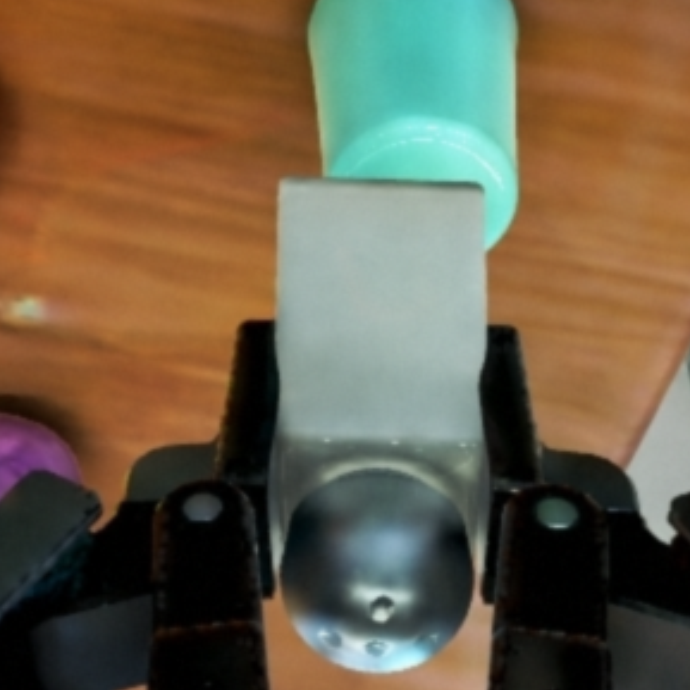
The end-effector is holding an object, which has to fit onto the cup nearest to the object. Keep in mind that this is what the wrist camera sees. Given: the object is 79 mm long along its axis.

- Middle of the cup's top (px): (421, 202)
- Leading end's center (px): (378, 256)
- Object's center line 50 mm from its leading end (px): (377, 471)
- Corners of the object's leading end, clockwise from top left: (279, 172), (485, 179), (468, 333), (280, 327)
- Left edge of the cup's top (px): (326, 205)
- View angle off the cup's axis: 36.7°
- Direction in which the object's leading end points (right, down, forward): [0.03, -0.57, 0.82]
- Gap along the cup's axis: 26.8 mm
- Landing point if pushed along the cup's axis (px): (377, 169)
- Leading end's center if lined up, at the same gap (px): (426, 291)
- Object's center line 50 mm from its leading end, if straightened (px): (379, 475)

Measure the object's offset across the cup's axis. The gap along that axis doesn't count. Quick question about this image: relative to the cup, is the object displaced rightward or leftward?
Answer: It's displaced leftward.

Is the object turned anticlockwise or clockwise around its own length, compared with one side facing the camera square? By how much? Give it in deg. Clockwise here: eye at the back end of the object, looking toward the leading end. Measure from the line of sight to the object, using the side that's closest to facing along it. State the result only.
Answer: Clockwise, 1.9°

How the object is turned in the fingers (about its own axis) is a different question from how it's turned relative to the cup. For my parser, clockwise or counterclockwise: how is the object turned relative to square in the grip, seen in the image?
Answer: clockwise

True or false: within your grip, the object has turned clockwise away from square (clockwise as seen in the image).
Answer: True

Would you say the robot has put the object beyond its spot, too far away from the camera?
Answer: No

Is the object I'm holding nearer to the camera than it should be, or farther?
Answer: It's nearer than it should be.
